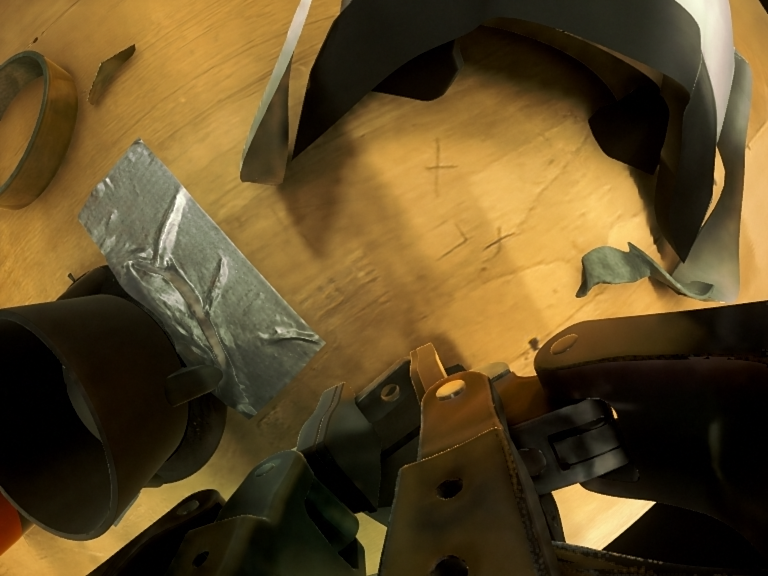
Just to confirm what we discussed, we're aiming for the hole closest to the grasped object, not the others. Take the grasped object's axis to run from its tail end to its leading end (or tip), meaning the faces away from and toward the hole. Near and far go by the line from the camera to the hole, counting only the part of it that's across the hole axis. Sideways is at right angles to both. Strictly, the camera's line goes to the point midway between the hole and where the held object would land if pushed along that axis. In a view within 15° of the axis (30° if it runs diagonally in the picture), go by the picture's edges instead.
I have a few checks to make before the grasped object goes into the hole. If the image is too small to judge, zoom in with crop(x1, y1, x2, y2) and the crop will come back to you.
crop(320, 350, 460, 490)
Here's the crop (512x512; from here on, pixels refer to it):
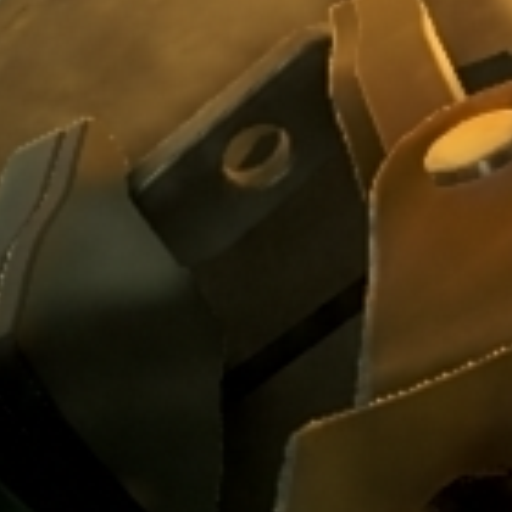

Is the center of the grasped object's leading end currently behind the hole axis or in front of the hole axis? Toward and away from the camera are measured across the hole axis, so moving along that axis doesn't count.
Behind

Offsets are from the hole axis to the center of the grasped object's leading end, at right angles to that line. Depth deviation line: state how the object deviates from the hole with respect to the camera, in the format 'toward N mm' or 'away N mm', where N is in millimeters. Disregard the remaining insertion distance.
away 3.8 mm

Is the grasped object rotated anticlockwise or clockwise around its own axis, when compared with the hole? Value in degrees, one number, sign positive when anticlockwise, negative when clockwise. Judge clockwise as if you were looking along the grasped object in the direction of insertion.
+5

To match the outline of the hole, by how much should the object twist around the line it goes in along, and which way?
Clockwise, 5°.

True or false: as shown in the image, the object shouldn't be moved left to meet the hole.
False

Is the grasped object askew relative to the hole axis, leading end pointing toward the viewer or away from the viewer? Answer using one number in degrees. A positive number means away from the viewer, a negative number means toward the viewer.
-1

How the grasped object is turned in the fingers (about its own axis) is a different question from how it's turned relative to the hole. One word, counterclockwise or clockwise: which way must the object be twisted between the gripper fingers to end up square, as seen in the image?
clockwise

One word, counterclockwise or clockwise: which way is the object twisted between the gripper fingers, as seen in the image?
counterclockwise

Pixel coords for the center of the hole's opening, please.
(343, 307)

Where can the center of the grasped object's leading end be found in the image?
(289, 186)

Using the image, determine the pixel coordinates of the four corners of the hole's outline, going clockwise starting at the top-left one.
(221, 377), (453, 204), (470, 229), (231, 405)

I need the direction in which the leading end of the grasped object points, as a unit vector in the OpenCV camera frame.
[0.59, 0.73, 0.34]

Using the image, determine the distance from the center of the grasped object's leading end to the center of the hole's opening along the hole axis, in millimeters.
9.8 mm

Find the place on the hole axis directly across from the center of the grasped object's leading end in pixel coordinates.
(273, 241)

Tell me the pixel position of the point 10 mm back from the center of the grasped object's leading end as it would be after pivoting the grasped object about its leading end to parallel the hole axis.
(214, 109)
